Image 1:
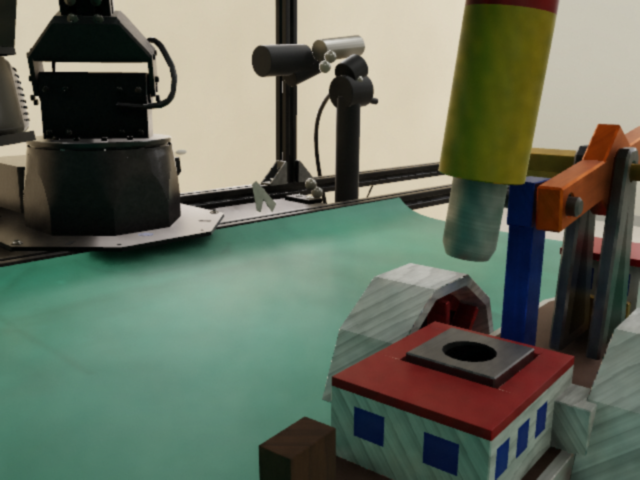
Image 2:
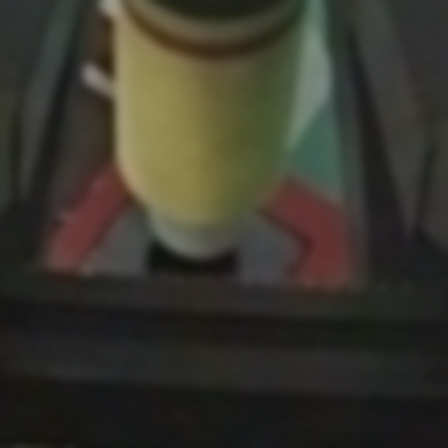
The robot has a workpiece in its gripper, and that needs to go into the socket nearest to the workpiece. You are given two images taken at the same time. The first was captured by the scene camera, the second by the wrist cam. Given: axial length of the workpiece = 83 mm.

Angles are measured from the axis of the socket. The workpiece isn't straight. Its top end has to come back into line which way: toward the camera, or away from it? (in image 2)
toward

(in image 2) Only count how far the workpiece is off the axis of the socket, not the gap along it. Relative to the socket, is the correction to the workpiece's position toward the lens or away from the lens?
Away from the lens

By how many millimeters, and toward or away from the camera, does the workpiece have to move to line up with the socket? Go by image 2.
2.2 mm away from the camera.
